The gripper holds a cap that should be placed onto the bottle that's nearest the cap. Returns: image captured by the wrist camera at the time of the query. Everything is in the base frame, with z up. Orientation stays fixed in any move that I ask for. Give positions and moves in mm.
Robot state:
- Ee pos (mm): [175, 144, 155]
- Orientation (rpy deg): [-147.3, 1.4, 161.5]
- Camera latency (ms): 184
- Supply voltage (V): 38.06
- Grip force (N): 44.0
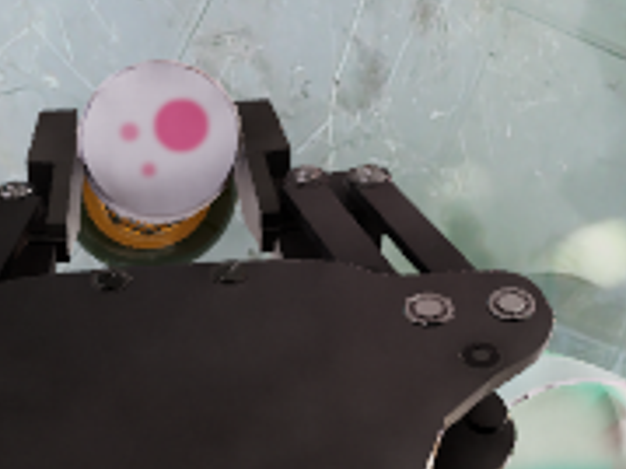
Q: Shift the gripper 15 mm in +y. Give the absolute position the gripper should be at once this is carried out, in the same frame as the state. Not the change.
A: [175, 159, 155]
